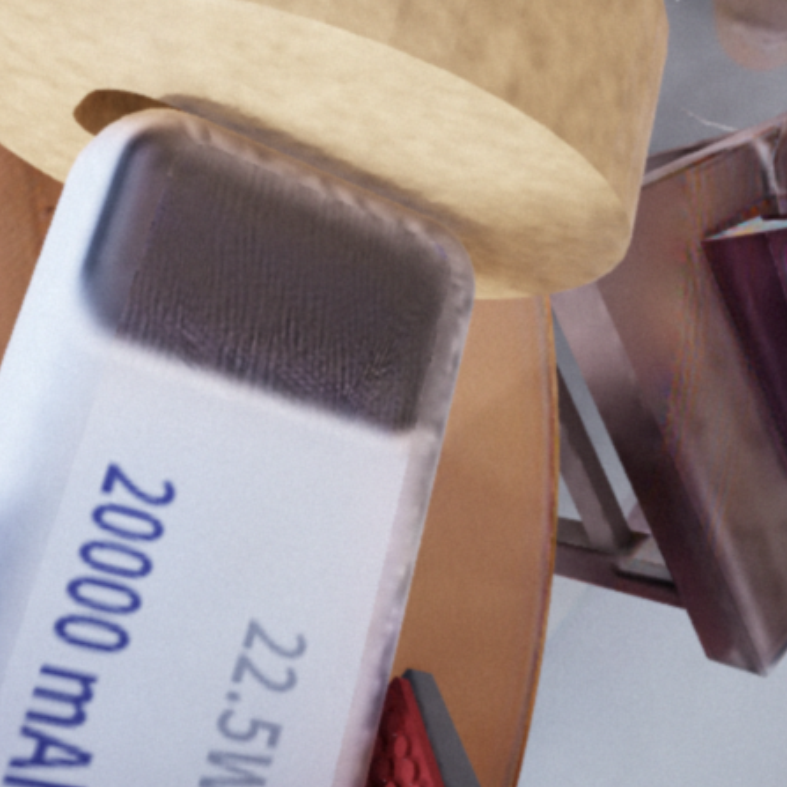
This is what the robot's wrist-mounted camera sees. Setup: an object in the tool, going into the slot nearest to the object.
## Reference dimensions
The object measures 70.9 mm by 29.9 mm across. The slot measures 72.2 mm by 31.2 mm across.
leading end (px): (295, 176)
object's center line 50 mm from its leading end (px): (212, 466)
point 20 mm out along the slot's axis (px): (235, 286)

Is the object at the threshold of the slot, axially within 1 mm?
yes
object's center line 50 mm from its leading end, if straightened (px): (209, 465)
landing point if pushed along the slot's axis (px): (297, 172)
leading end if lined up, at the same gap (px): (266, 186)

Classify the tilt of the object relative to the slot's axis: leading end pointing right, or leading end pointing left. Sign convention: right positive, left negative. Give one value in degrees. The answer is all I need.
-1

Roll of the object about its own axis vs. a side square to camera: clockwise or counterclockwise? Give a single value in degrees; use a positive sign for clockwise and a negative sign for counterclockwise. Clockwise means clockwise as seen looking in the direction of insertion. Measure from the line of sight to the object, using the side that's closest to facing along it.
+22

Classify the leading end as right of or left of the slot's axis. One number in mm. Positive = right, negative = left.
+4

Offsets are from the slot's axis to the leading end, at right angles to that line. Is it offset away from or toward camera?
Toward

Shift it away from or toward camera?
Away

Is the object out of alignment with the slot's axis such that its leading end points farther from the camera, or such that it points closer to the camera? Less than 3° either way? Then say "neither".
neither
